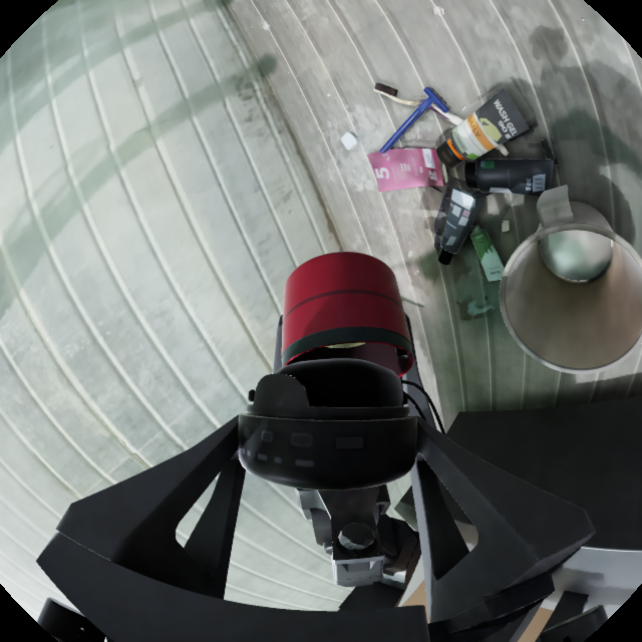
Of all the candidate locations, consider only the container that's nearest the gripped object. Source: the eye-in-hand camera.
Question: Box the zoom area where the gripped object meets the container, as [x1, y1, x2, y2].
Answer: [130, 150, 530, 550]
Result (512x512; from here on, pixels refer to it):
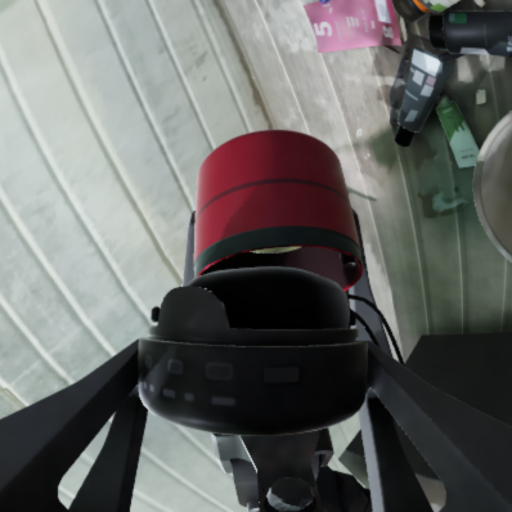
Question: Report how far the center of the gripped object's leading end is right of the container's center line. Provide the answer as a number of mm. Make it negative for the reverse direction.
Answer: -4
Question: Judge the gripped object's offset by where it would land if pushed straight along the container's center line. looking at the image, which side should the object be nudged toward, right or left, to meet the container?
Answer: right
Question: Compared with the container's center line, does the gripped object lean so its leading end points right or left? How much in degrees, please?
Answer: Right, 5°
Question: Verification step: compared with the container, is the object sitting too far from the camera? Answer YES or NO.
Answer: NO
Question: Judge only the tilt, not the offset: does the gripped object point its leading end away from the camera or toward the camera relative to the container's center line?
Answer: Toward
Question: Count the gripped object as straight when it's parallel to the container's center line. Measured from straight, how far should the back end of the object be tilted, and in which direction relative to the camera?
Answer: 14°, toward the camera
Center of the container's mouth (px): (279, 284)
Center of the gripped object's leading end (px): (267, 272)
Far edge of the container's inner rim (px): (280, 308)
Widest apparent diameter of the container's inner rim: 163 px
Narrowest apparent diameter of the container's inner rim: 60 px
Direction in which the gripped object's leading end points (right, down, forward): [0.02, -0.95, 0.30]
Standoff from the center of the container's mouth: 7 mm
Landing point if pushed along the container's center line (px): (265, 252)
